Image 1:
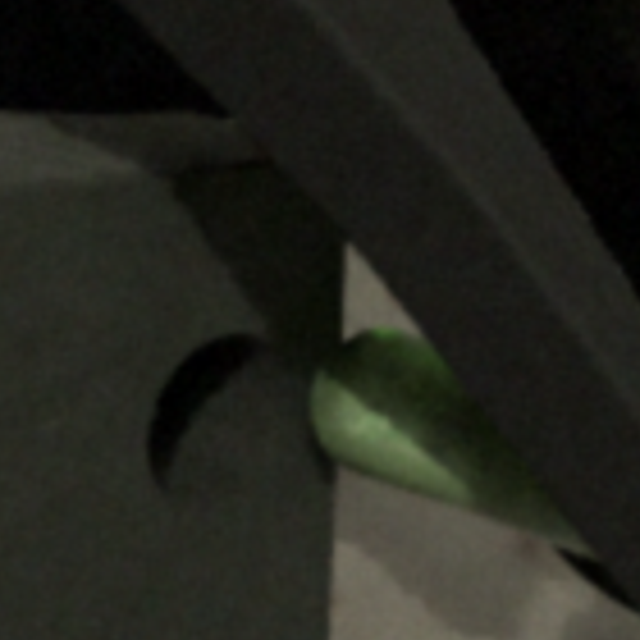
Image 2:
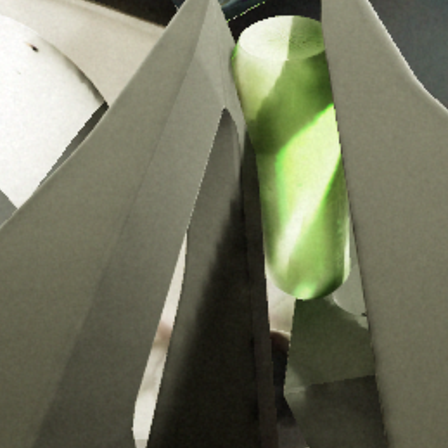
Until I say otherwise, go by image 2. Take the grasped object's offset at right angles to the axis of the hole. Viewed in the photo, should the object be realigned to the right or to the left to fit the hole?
Right

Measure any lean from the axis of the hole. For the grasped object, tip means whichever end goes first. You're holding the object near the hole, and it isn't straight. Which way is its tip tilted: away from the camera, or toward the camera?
away

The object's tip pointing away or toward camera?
away

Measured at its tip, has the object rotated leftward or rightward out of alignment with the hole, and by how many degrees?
Leftward, 10.9°
